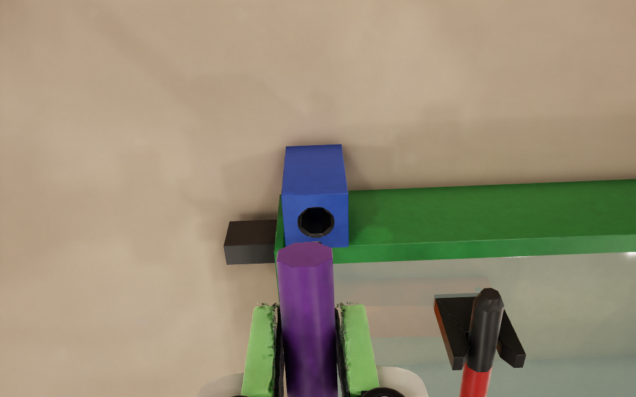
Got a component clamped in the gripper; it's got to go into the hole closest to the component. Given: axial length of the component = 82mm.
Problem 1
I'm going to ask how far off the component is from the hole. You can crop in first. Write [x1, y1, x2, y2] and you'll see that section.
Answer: [260, 200, 380, 320]
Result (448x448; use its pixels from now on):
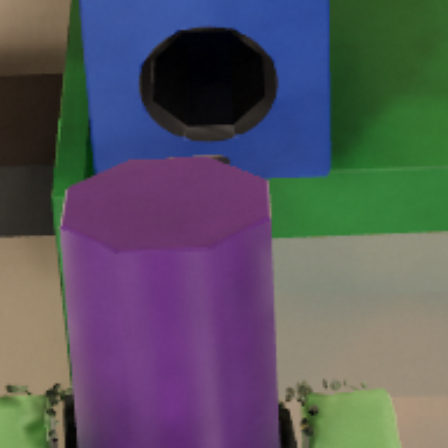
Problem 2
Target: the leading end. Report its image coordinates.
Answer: x=196, y=179
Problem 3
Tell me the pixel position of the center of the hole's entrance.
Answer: x=208, y=85
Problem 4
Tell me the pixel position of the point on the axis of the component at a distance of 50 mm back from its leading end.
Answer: x=192, y=418
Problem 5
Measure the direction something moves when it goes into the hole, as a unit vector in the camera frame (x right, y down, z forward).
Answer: [-0.02, -0.51, 0.86]
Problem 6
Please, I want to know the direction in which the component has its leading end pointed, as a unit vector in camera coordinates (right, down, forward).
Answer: [0.00, -0.34, 0.94]
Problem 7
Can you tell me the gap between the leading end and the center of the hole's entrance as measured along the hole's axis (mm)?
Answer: 4.5 mm
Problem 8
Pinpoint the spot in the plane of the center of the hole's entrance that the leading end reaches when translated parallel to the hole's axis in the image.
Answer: x=196, y=156
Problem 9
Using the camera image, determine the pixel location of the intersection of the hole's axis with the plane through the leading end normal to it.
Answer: x=208, y=107
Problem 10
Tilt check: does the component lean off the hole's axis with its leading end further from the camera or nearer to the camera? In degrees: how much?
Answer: Further, 10.7°
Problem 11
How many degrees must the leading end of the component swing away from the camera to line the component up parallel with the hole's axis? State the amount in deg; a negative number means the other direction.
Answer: -10.7
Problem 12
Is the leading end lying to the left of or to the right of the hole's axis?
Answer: Left
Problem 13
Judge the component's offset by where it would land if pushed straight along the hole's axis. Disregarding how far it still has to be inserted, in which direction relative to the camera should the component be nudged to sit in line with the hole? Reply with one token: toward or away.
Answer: toward
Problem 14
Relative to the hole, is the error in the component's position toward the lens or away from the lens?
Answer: Away from the lens
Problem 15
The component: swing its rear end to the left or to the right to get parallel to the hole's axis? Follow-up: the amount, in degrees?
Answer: Right, 0.7°
